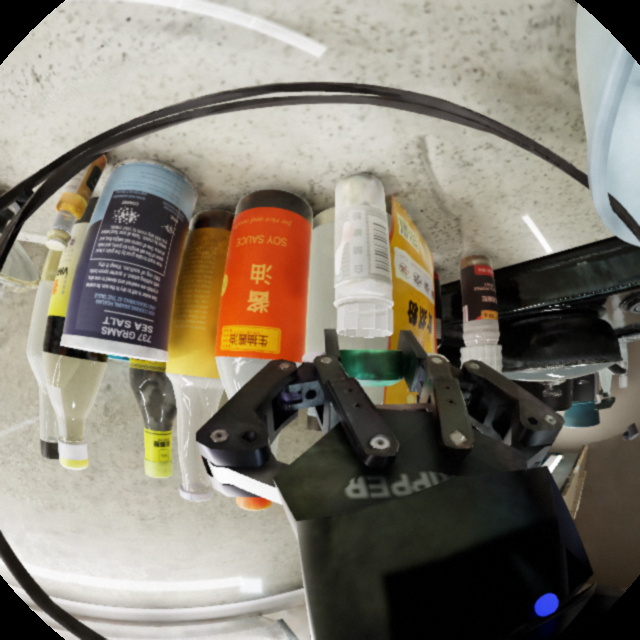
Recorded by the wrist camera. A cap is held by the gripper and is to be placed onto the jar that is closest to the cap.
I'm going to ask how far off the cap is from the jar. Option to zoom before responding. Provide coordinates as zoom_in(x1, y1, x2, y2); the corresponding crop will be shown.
zoom_in(300, 300, 430, 430)
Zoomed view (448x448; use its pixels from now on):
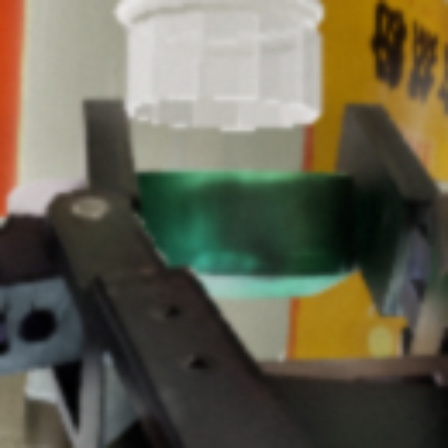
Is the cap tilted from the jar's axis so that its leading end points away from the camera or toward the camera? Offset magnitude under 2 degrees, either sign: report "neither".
toward
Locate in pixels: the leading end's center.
[236, 175]
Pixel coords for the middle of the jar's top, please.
[221, 115]
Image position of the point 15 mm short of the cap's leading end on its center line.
[234, 263]
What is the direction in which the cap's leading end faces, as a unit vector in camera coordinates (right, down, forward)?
[0.03, -0.99, 0.14]
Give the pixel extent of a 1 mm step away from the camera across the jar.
0.9
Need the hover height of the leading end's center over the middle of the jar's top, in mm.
11.9 mm
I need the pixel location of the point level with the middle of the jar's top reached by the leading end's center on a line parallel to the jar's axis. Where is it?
[237, 106]
